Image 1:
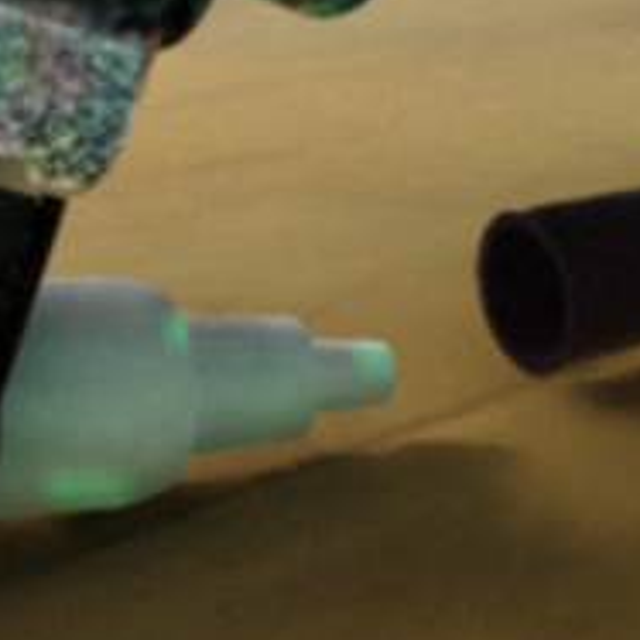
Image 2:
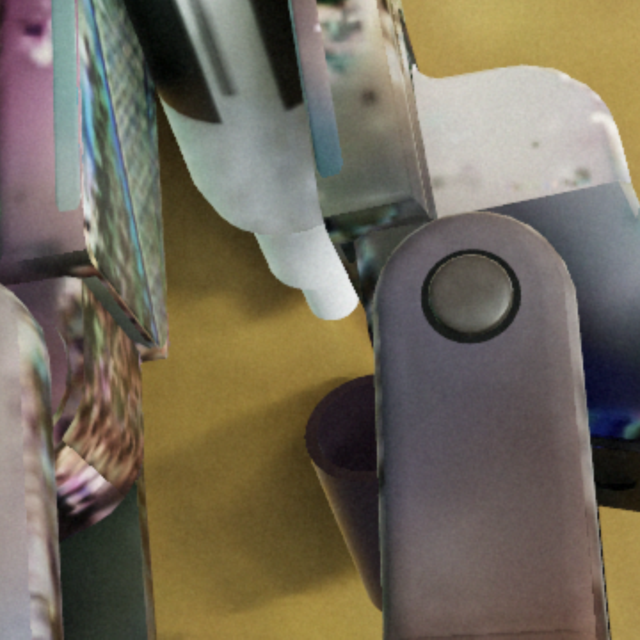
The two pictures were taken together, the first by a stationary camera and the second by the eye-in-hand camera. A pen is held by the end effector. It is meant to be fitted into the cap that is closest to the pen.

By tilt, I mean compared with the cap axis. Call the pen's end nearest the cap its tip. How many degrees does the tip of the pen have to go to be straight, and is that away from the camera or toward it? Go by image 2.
9°, toward the camera

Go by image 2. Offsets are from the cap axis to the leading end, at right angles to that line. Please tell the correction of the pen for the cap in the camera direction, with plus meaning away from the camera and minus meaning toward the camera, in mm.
-3.6 mm

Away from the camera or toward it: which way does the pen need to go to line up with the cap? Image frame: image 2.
toward
